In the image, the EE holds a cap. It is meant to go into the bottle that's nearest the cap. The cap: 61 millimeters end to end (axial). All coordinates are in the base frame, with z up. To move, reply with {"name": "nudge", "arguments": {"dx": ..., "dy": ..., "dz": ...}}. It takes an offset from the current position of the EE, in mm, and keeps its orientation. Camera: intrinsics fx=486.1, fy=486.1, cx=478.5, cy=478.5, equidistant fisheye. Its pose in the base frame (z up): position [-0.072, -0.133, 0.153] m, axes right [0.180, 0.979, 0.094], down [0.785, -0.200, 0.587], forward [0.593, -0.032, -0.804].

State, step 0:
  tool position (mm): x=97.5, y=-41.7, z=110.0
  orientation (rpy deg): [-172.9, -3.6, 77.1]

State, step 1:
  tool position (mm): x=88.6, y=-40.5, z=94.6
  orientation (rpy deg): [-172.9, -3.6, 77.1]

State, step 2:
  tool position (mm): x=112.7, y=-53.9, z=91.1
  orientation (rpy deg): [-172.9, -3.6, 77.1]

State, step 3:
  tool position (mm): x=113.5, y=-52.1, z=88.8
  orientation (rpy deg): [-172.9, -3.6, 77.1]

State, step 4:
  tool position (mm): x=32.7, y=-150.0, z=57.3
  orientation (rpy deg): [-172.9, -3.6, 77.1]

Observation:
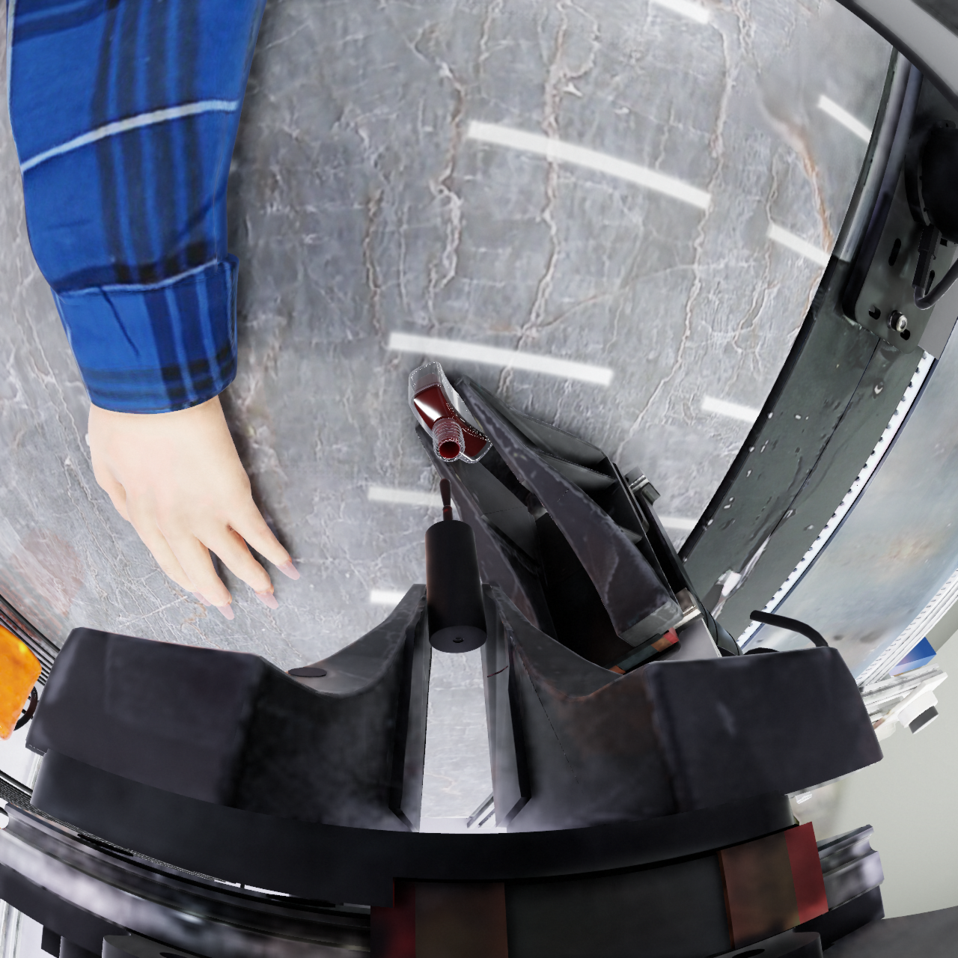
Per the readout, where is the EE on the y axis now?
-150.0
